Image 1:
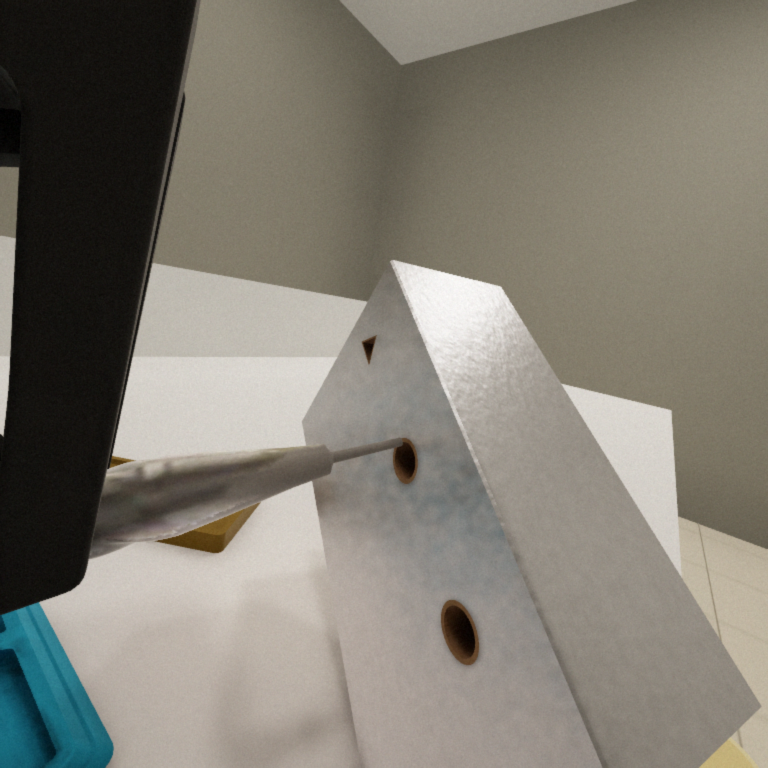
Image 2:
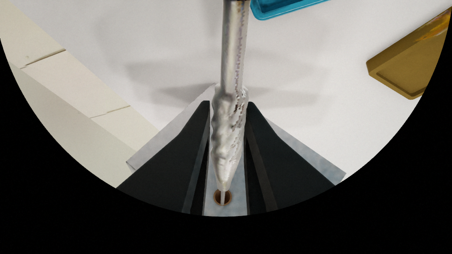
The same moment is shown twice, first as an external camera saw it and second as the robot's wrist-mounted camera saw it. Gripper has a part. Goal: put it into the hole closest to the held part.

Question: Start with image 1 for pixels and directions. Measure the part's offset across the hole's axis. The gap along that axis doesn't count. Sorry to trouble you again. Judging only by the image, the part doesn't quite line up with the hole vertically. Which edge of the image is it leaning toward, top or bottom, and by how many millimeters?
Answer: Top, 4 mm
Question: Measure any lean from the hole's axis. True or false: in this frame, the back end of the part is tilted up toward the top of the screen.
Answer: False
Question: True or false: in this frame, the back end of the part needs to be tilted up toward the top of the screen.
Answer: True
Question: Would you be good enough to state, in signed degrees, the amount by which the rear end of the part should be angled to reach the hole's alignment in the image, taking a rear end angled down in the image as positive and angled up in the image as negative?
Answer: -9.7°
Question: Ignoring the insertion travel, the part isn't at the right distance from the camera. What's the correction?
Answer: Move it farther from the camera.
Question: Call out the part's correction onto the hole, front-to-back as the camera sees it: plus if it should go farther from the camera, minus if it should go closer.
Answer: +2 mm
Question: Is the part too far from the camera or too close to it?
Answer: Too close to the camera, by 2 mm.
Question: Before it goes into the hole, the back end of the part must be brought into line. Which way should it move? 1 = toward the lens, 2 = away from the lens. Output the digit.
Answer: 1
